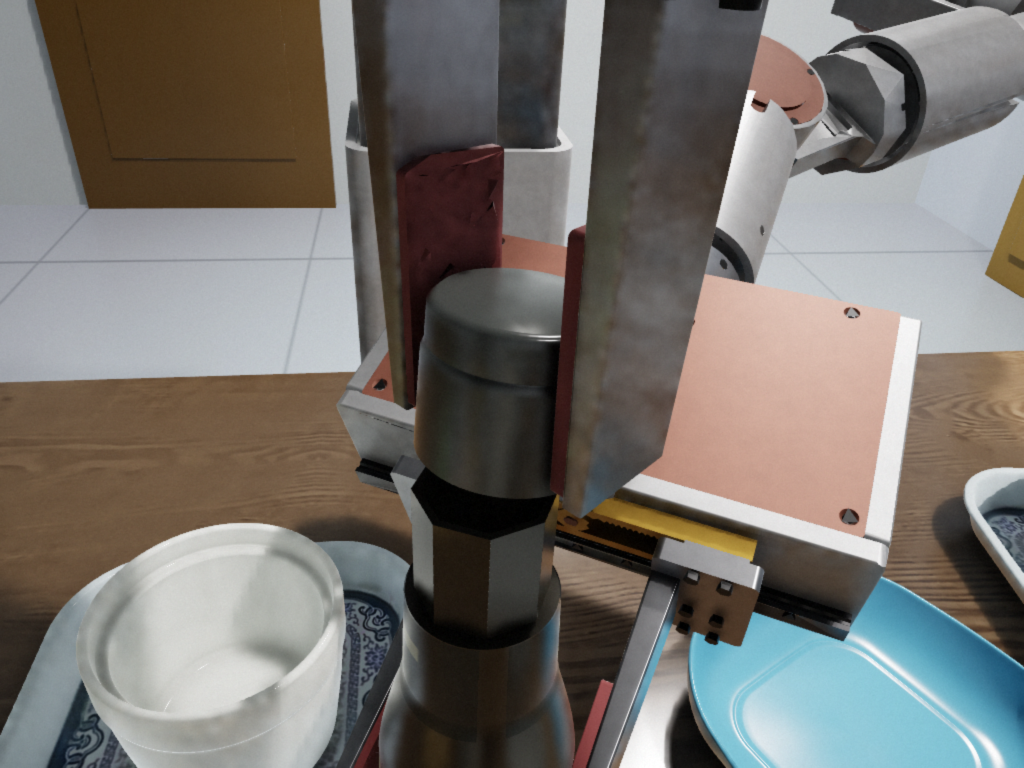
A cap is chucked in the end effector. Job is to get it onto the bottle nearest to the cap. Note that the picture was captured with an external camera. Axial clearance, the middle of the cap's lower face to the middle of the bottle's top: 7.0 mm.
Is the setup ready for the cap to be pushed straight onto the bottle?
No. Tilt the cap's back end 4° to the left and 5° nearer to the camera, pivoting on its lower end. Move the cap 3 mm to the left and 3 mm nearer to the camera. Then push it straight on.
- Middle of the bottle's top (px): [485, 487]
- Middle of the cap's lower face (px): [504, 444]
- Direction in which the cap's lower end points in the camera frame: [-0.11, 0.88, 0.46]
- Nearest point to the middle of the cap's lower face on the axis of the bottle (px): [486, 455]
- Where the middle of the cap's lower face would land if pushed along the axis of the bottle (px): [503, 476]
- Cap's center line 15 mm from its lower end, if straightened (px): [508, 370]
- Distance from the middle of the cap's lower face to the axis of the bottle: 4 mm
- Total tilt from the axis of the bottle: 7°
